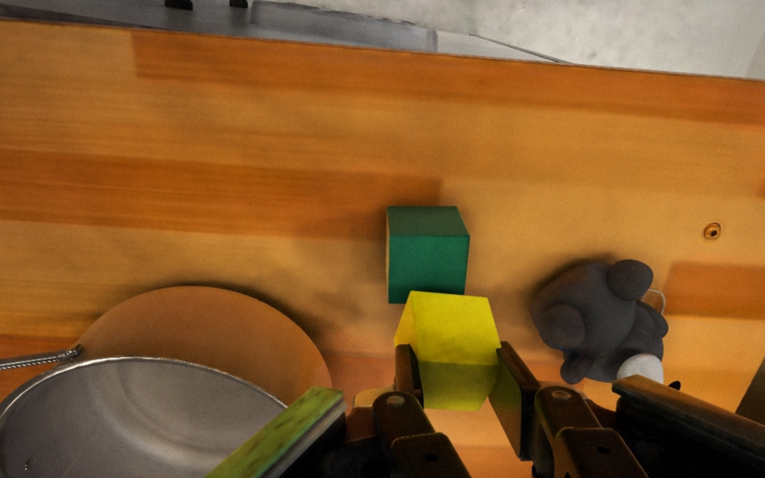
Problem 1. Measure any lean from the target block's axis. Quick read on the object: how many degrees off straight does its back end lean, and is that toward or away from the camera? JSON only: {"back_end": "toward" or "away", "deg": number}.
{"back_end": "away", "deg": 16}

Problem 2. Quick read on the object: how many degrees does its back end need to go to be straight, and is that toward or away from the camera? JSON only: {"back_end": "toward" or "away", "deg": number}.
{"back_end": "toward", "deg": 16}

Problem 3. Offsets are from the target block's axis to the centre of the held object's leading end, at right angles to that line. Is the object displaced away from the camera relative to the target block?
Yes

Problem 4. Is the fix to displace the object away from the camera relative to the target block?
No

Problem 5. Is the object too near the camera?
No

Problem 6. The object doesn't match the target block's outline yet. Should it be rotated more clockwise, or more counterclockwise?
It should be rotated more counterclockwise.

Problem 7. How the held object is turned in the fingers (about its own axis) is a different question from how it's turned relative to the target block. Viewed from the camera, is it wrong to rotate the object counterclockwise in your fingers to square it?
No

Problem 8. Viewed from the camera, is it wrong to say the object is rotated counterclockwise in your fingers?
Yes

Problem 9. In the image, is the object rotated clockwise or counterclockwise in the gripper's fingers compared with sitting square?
clockwise
